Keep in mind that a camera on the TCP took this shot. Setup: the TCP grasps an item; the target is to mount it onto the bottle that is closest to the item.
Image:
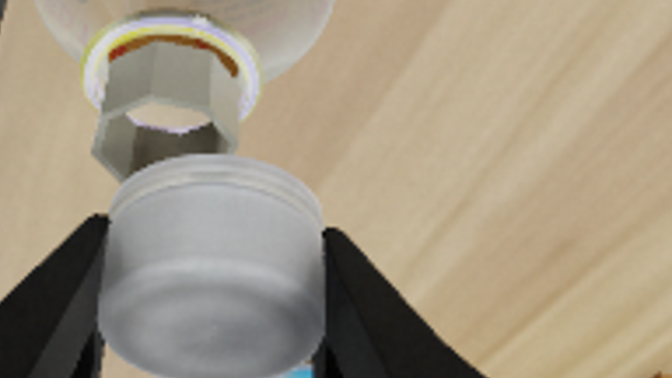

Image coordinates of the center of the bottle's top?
[164, 148]
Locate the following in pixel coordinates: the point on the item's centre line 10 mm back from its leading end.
[212, 290]
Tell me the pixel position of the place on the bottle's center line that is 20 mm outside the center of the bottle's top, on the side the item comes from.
[152, 260]
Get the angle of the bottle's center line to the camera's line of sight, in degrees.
50°
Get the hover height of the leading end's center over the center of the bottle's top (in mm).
16.8 mm
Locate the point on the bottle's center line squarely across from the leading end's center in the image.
[154, 240]
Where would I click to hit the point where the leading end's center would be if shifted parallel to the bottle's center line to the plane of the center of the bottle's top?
[219, 131]
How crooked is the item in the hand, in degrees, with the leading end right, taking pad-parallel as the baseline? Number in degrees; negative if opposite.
0
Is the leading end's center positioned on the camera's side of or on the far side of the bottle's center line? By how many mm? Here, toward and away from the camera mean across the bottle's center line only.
Camera's side, 4.8 mm
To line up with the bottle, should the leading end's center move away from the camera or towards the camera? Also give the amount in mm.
Away, 4.8 mm
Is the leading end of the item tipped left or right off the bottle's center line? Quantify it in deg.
0°
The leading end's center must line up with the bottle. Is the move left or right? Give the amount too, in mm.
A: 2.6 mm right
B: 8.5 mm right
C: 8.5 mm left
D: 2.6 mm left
C
